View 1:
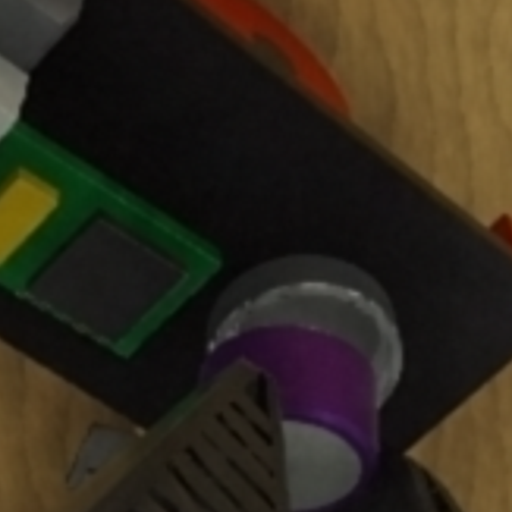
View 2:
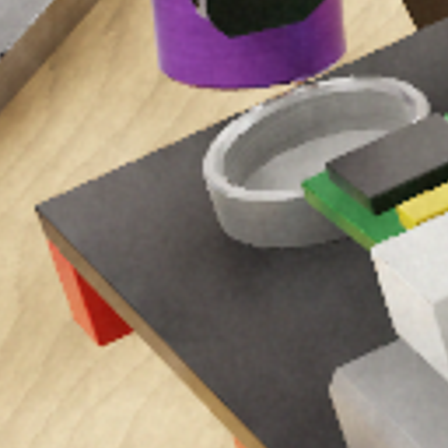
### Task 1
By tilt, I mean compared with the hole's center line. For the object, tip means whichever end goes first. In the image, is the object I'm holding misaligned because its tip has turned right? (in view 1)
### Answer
Yes
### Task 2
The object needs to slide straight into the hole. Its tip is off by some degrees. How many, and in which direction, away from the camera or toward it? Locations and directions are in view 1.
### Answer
11.3 degrees, toward the camera.
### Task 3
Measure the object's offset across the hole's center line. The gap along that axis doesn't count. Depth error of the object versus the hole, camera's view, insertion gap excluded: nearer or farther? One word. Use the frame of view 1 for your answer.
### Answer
nearer
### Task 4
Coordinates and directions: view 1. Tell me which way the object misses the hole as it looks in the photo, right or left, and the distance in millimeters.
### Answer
Left, 2.0 millimeters
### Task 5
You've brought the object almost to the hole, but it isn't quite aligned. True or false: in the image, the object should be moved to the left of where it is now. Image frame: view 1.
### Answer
False
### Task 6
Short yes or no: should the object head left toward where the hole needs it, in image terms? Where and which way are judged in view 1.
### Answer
No
